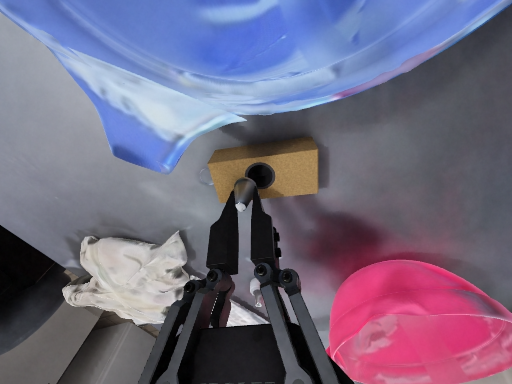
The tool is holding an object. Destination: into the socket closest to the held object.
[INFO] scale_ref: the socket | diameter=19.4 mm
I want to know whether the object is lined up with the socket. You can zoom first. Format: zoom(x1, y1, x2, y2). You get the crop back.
zoom(200, 130, 300, 230)
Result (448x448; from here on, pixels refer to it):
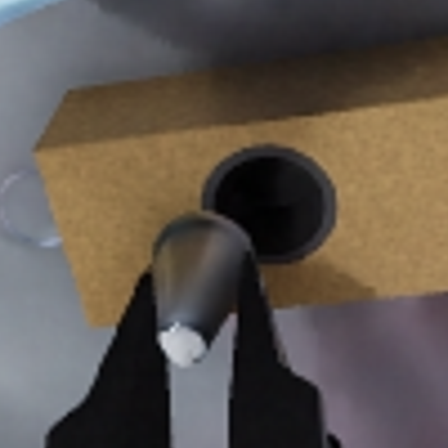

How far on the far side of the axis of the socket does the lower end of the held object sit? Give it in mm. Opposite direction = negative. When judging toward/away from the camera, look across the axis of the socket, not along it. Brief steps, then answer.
Leading end at x=204, y=258, socket at x=268, y=207
Gap along the axis ≈ 2.4 mm
Pushed straight in, it lands at x=205, y=251
Its miss has a component of 52.2 px farther from the camera
Scale that way ≈ 4.91 px/mm
Offset = 52.2 / 4.91 = 10.6 mm
Final answer: 10.6

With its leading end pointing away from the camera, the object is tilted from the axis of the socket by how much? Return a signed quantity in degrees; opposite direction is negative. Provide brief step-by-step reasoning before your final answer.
If it were straight, the object would be seen about 32° from end-on
It's seen about 28° from end-on
Its rear end leans 32 - 28 = 4° closer to the camera, so its leading end points farther from the camera
Final answer: 4

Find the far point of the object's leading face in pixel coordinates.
x=198, y=302

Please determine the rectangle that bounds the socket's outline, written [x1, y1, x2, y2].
[213, 156, 325, 255]

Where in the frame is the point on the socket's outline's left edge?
x=213, y=199

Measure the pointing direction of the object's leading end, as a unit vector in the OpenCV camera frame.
[0.07, -0.47, 0.88]

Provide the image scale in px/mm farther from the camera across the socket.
5.1

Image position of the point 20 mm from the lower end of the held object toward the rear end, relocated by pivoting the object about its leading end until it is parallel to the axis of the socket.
x=191, y=325

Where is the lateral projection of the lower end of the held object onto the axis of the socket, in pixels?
x=268, y=214

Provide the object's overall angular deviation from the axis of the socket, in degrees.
5
